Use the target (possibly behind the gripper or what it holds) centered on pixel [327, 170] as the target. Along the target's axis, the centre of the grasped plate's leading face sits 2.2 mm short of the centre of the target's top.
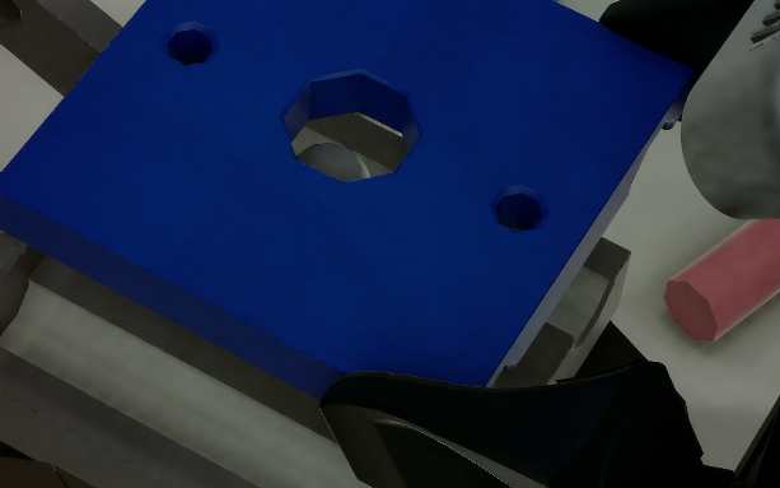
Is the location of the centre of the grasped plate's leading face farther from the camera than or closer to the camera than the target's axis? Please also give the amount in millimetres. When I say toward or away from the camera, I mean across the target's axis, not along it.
closer, 0.6 mm
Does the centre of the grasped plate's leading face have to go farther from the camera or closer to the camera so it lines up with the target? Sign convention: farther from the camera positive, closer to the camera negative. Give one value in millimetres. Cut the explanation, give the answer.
0.6
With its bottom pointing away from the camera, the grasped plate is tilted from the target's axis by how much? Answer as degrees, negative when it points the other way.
-1
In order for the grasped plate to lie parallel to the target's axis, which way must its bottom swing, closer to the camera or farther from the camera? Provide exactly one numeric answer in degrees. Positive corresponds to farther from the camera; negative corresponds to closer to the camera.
1
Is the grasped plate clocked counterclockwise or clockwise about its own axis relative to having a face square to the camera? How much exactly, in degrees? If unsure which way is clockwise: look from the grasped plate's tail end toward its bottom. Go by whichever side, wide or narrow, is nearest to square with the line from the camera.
clockwise, 27 deg
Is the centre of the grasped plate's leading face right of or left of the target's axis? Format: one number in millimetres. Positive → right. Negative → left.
3.7
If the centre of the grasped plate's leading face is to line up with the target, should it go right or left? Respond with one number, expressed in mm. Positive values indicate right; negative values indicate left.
-3.7
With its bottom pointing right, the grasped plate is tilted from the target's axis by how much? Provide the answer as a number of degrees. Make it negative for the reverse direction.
0
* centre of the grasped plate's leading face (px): (348, 166)
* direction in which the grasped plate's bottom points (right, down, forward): [-0.07, 0.56, 0.83]
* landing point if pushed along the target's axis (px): (347, 174)
